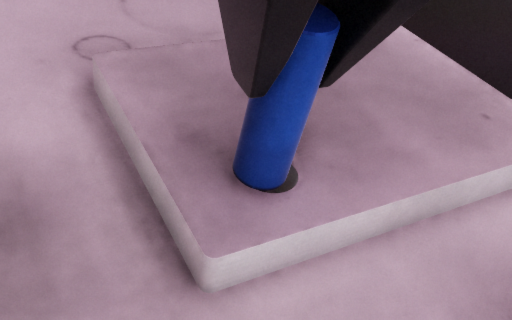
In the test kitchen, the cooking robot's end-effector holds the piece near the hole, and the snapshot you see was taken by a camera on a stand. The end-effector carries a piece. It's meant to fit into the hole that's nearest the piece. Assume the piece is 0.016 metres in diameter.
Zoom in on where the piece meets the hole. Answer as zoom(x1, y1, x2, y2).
zoom(150, 0, 440, 290)
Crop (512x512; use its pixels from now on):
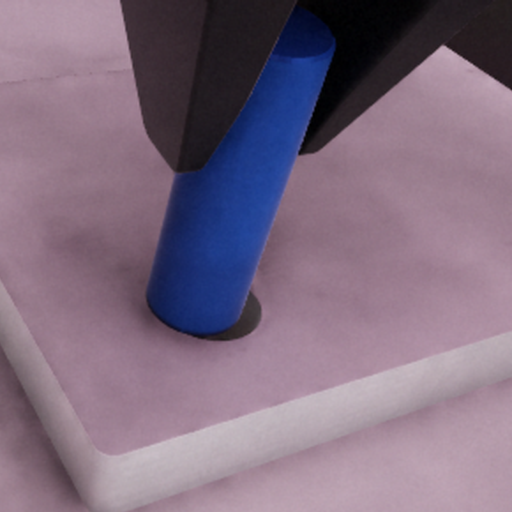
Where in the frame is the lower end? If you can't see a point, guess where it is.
[193, 302]
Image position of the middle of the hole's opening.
[210, 304]
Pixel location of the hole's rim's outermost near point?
[204, 338]
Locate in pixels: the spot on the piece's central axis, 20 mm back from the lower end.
[221, 208]
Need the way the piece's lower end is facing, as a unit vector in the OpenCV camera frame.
[-0.20, 0.71, 0.68]
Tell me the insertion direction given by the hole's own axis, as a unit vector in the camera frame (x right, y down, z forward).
[-0.14, 0.77, 0.62]
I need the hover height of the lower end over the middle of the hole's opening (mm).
2.2
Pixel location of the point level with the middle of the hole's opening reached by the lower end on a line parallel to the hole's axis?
[191, 312]
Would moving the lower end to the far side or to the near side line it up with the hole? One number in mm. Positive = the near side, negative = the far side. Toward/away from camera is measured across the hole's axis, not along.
-2.8
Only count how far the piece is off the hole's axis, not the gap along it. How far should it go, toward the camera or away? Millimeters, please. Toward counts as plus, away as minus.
-2.8 mm
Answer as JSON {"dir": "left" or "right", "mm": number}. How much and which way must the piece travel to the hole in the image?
{"dir": "right", "mm": 2.9}
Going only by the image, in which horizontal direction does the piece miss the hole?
Leftward
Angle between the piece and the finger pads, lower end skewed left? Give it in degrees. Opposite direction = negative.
0
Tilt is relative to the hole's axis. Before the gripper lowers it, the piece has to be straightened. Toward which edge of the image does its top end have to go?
Left
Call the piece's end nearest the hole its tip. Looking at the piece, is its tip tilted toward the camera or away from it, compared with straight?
away
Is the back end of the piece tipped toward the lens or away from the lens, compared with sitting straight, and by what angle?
Toward the lens, 4°
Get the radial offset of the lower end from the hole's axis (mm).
4.1
